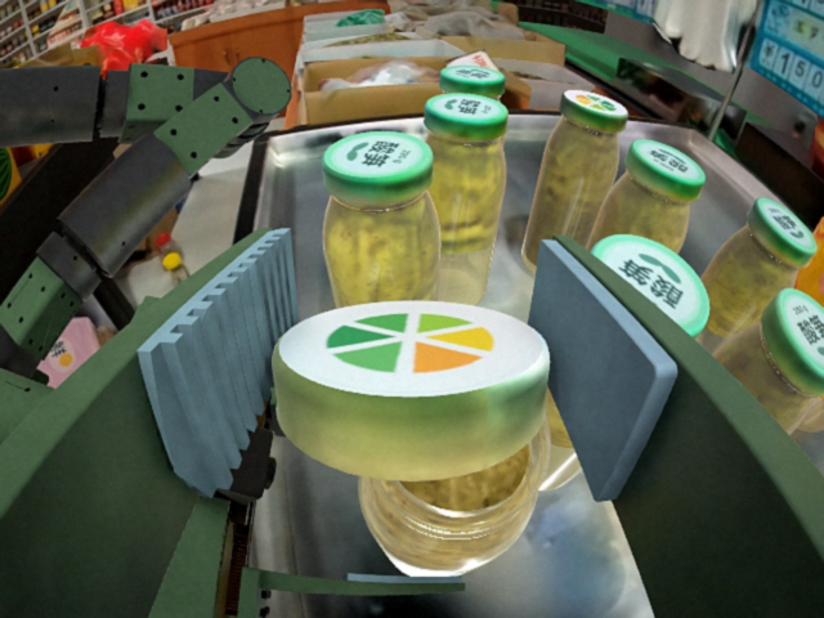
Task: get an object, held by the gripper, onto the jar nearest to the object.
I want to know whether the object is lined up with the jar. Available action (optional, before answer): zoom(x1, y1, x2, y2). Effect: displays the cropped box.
zoom(130, 168, 580, 618)
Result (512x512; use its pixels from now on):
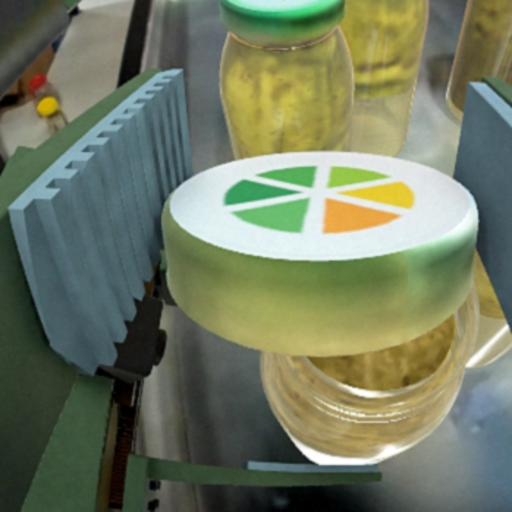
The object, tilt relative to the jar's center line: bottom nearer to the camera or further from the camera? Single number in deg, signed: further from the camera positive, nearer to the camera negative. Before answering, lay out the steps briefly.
Bottom at x=320, y=259
10 mm back along its center line: x=319, y=206
If it were straight, that would be at x=320, y=229
The difference has a component of 28.3 px further from the camera
At about 5.25 px/mm, that's 28.3 / 5.25 = 5.4 mm
Its upper end leans asin(5.4 / 10) = 33° that way, so its bottom points nearer to the camera
Final answer: -33
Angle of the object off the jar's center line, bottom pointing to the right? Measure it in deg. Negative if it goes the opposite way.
5
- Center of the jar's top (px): x=379, y=301
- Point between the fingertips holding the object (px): x=321, y=134
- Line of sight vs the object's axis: 61 degrees
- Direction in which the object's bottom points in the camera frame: [0.01, 0.96, 0.28]
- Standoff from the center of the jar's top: 18.7 mm
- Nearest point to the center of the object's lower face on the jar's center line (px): x=391, y=259
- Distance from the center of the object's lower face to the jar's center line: 12.4 mm
